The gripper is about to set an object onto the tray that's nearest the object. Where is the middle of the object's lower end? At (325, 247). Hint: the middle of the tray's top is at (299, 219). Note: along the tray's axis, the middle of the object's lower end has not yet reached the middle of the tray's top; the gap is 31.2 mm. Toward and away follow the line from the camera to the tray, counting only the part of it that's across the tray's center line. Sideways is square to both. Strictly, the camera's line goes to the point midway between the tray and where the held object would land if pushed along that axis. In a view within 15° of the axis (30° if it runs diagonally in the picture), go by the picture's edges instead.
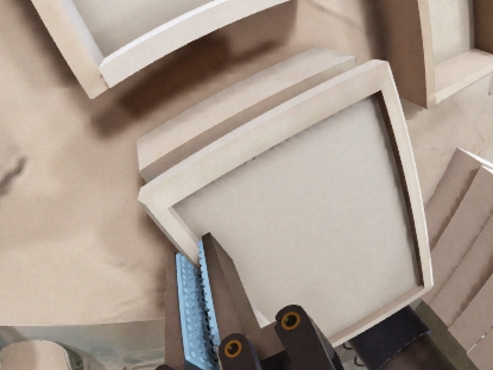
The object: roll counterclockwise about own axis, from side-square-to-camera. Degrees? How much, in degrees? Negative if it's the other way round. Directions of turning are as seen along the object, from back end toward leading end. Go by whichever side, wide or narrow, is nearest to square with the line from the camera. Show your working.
Across its leading end, its midline runs from (232, 297) to (412, 195)
Square to the camera, that would run from (236, 302) to (410, 189)
So it's rolled about 5° clockwise
So: -5
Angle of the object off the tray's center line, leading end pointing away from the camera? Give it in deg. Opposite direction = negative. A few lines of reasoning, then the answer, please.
Leading end at (325, 247)
10 mm back along its center line: (331, 257)
If it were straight, that would be at (334, 258)
The difference has a component of 1.9 px toward the camera
At about 0.91 px/mm, that's 1.9 / 0.91 = 2.1 mm
Its back end leans asin(2.1 / 10) = 12° that way, so its leading end points away from the camera
So: 12
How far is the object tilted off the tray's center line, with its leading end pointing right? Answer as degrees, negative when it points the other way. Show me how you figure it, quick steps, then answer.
Leading end at (325, 247)
10 mm back along its center line: (331, 257)
If it were straight, that would be at (334, 258)
The difference has a component of 1.4 px left
At about 1.73 px/mm, that's 1.4 / 1.73 = 0.8 mm
Its back end leans asin(0.8 / 10) = 5° that way, so its leading end points right
So: 5
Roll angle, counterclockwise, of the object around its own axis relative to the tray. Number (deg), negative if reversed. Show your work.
Across its leading end, its midline runs from (232, 297) to (412, 195)
Matched to the tray, that would run from (229, 294) to (413, 200)
So it's rolled about 4° counterclockwise
So: 4
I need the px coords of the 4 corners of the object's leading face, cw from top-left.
(139, 188), (375, 58), (425, 277), (288, 355)
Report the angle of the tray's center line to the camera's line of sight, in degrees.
49 degrees
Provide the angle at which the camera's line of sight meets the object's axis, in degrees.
44 degrees
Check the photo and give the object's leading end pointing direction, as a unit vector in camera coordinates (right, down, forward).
[-0.24, -0.49, 0.84]
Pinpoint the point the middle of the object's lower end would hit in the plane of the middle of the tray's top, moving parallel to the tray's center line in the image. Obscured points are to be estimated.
(300, 217)
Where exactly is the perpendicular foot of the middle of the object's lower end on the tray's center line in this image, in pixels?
(324, 249)
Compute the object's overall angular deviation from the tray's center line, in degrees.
13 degrees
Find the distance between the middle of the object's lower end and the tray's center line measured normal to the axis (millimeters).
1.8 mm
